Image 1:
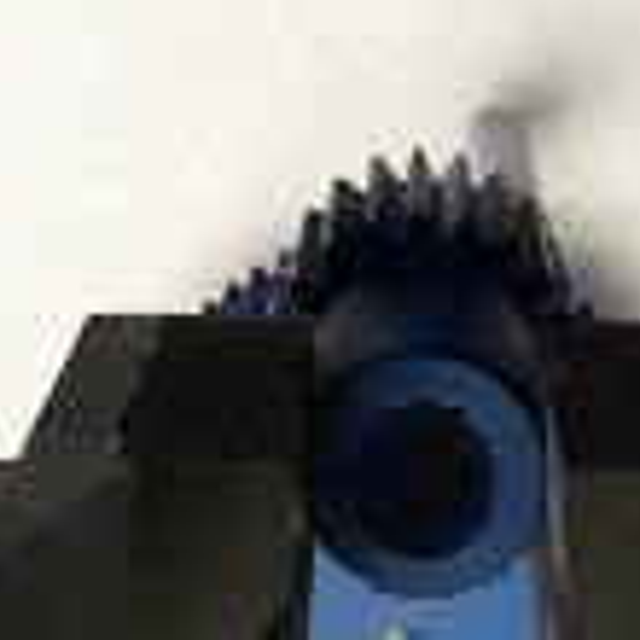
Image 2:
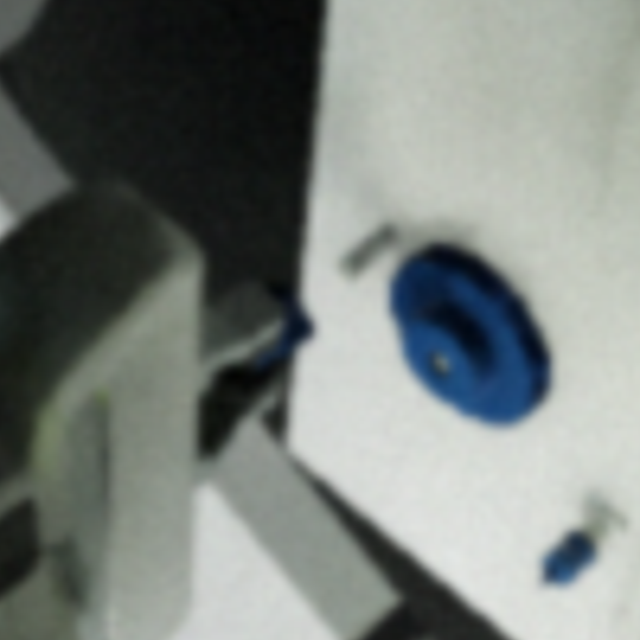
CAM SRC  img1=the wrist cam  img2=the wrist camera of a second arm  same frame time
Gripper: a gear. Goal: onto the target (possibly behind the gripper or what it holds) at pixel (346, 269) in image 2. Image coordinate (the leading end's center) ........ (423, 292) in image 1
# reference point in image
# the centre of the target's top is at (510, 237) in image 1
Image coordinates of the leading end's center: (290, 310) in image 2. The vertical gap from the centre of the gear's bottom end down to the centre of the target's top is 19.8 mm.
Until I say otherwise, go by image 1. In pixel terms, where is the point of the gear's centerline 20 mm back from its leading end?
(425, 469)
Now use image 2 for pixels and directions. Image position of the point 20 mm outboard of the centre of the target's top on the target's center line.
(303, 304)
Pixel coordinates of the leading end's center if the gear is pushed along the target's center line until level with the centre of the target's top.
(332, 277)
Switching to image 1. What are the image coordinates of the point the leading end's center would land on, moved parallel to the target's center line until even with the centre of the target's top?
(421, 178)
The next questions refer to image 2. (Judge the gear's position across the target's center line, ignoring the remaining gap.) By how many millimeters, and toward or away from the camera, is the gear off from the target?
9.7 mm away from the camera.
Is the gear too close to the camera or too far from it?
Too far
